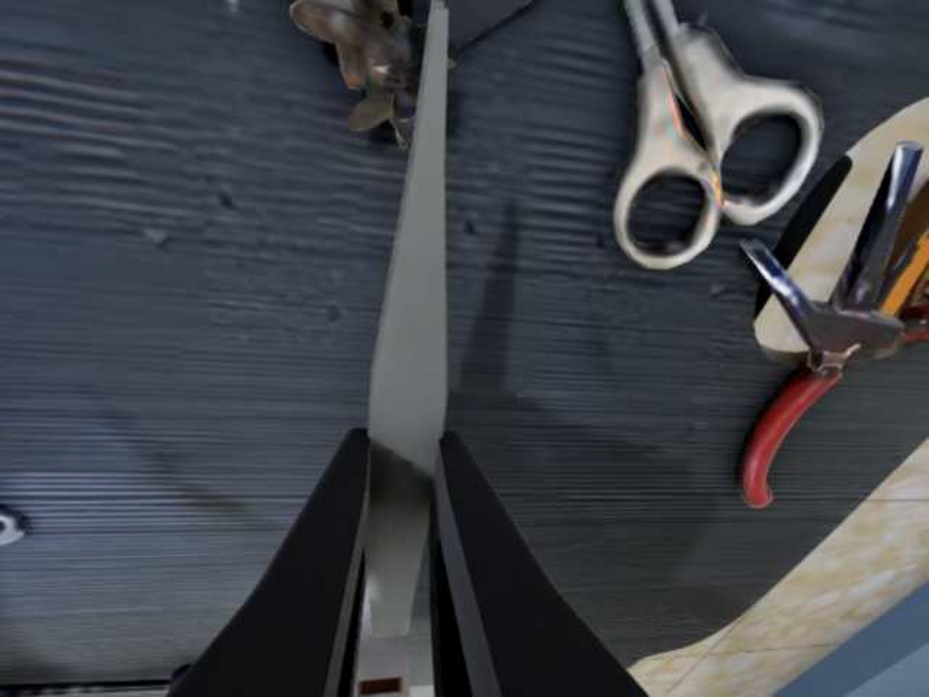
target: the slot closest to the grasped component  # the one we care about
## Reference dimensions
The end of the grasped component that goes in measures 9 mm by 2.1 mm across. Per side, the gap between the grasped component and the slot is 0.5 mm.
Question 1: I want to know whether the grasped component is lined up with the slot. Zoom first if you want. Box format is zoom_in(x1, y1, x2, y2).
zoom_in(280, 507, 470, 697)
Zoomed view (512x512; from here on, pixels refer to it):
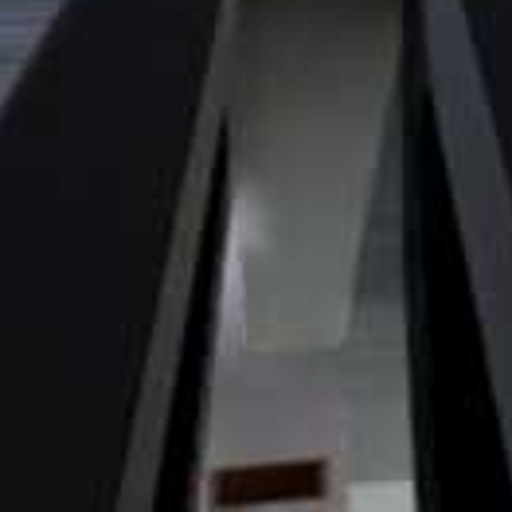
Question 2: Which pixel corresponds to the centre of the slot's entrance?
x=269, y=483
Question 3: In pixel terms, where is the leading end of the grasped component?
x=292, y=338
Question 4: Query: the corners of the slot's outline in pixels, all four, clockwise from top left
x=217, y=471, x=320, y=461, x=321, y=496, x=217, y=506
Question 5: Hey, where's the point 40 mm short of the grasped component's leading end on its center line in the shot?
x=314, y=49
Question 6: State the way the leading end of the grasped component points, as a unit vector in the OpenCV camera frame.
[-0.12, 0.78, 0.61]
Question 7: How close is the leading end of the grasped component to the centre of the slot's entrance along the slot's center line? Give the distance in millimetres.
39.3 mm
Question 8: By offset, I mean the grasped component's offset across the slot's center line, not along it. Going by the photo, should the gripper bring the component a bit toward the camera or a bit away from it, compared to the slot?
A bit away from the camera, 3.6 mm.
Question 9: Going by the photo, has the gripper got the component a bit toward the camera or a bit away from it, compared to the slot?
A bit toward the camera, 3.6 mm.
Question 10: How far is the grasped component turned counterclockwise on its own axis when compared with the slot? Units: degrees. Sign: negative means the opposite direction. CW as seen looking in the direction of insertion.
-2
